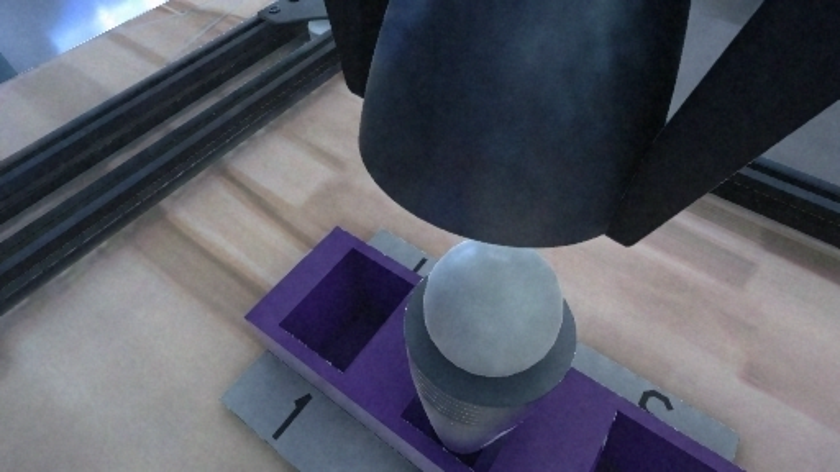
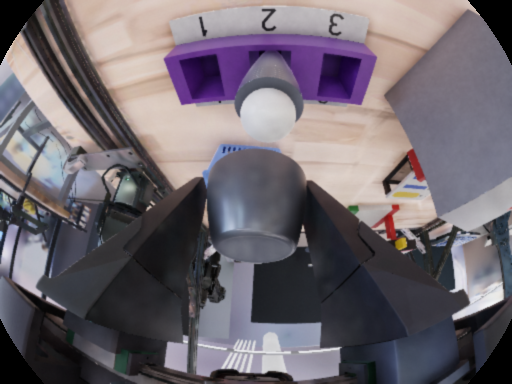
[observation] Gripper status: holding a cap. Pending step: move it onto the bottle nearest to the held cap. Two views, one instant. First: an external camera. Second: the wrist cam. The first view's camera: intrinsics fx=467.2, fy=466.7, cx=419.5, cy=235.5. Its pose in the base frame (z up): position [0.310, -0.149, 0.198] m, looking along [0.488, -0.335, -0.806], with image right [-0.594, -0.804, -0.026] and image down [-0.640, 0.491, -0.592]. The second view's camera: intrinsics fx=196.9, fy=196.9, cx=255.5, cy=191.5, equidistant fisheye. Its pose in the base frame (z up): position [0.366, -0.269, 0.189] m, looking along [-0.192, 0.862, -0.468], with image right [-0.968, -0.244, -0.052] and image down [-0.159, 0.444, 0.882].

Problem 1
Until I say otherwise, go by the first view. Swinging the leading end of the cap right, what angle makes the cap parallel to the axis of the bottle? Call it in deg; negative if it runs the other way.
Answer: 6
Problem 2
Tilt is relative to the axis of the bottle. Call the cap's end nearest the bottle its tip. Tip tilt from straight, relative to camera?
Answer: 9° toward the camera.
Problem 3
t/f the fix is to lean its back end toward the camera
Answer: true
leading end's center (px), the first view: (498, 147)
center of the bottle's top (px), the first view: (499, 267)
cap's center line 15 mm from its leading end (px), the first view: (522, 57)
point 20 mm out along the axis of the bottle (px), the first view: (511, 208)
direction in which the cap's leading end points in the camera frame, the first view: [-0.11, 0.69, 0.71]
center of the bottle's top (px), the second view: (267, 134)
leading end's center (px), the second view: (257, 186)
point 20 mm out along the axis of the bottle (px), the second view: (266, 163)
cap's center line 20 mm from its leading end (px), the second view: (255, 225)
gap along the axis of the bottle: 33.1 mm
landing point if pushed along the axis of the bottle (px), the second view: (260, 134)
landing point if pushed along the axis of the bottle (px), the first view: (481, 259)
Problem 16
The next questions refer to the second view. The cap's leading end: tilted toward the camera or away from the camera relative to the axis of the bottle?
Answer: away
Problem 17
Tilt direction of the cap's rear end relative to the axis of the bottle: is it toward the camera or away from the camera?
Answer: toward
